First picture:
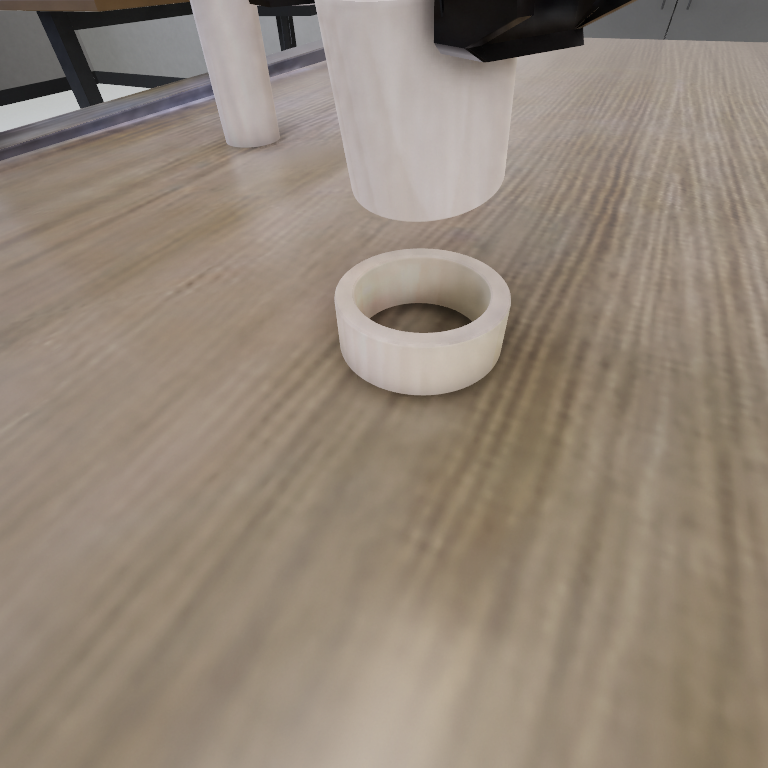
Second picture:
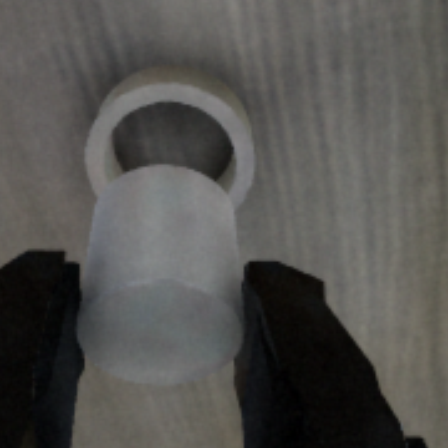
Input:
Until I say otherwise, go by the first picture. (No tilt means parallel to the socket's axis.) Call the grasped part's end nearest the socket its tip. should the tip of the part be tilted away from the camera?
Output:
no
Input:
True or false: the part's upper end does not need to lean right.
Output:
false
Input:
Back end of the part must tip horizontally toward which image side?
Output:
Right
